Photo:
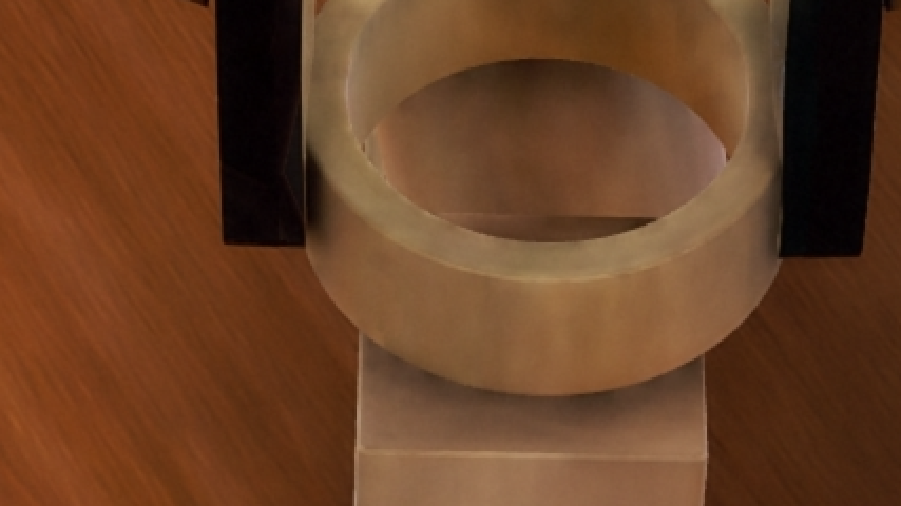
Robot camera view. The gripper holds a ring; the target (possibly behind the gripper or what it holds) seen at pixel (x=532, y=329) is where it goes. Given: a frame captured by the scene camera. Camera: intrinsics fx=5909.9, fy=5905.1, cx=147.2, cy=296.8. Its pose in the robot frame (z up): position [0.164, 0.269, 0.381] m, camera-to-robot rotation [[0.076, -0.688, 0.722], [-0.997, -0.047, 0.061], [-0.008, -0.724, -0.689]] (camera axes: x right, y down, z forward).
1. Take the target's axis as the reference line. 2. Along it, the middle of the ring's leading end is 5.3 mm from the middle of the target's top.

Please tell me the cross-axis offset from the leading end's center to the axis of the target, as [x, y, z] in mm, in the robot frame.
[-8.8, 0.5, 0.0]
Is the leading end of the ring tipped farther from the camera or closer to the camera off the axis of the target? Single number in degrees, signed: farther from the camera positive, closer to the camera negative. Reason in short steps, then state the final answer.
Leading end at (543, 209)
10 mm back along its center line: (545, 129)
If it were straight, that would be at (548, 118)
The difference has a component of 9.8 px closer to the camera
At about 8.22 px/mm, that's 9.8 / 8.22 = 1.2 mm
Its top leans asin(1.2 / 10) = 7° that way, so its leading end points farther from the camera
Final answer: +7
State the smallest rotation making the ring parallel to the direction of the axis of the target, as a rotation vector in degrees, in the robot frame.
[1, 7, 0]
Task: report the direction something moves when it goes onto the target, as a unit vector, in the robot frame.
[0.00, 0.00, -1.00]
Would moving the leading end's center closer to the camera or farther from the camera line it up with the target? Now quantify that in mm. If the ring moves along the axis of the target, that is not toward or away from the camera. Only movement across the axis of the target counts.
Closer, 8.8 mm
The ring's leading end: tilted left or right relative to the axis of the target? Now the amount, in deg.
Right, 1°
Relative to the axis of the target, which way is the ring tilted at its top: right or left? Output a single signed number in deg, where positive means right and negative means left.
-1
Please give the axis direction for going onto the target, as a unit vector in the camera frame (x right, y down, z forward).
[0.01, 0.72, 0.69]
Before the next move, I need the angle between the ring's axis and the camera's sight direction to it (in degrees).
41°
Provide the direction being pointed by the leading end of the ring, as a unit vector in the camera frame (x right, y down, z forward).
[0.03, 0.64, 0.77]
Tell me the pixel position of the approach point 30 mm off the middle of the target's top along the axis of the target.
(546, 53)
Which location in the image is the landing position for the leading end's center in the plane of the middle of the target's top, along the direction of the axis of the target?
(541, 256)
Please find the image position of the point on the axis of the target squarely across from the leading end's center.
(534, 282)
